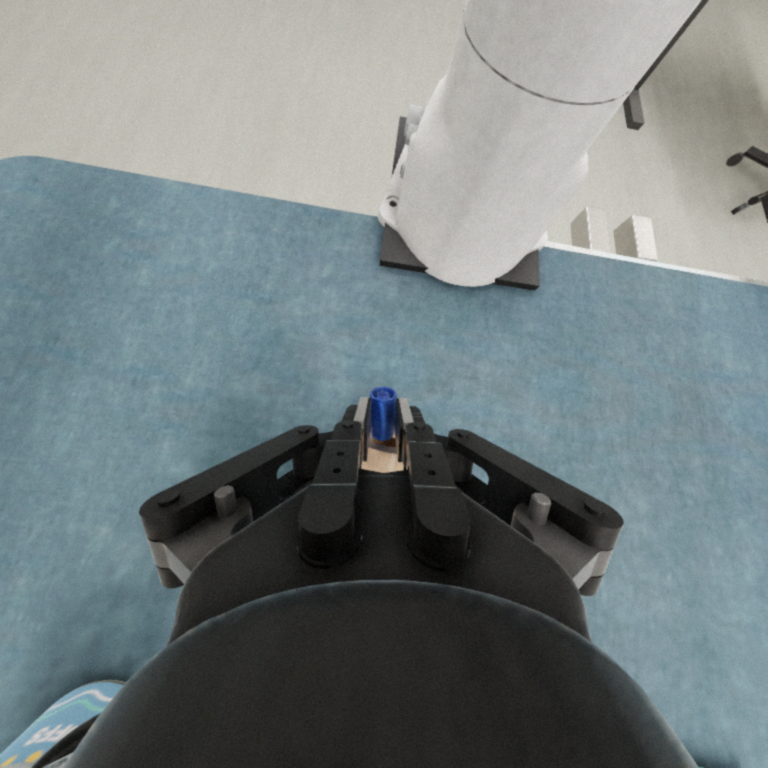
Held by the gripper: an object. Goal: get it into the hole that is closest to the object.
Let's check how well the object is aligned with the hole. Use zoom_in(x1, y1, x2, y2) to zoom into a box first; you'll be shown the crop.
zoom_in(330, 360, 430, 460)
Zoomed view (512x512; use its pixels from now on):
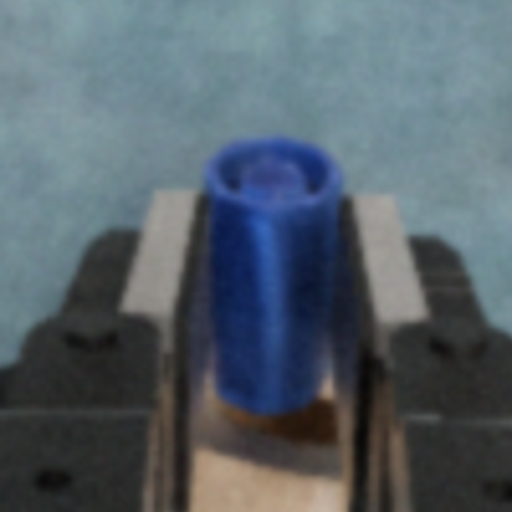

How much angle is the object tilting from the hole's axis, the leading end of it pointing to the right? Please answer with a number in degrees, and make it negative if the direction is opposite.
6

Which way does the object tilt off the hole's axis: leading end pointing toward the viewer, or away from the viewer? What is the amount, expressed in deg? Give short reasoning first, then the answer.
If it were straight, the object would be seen about 75° from end-on
It's seen about 49° from end-on
Its rear end leans 75 - 49 = 26° toward the viewer, so its leading end points away from the viewer
Answer: 26 degrees away

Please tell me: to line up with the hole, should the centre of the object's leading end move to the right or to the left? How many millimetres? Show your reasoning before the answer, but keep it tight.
Leading end at (267, 374), hole at (302, 415)
Gap along the axis ≈ 4.7 mm
Pushed straight in, it lands at (261, 410)
Its miss has a component of 41.0 px to the left
Scale that way ≈ 7.75 px/mm
Offset = 41.0 / 7.75 = 5.3 mm
Answer: 5.3 mm right

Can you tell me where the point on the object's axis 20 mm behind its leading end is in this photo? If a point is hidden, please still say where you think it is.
(271, 247)

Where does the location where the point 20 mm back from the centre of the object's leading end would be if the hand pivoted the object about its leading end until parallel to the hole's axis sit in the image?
(293, 222)

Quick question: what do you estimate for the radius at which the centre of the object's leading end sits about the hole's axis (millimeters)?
5.3
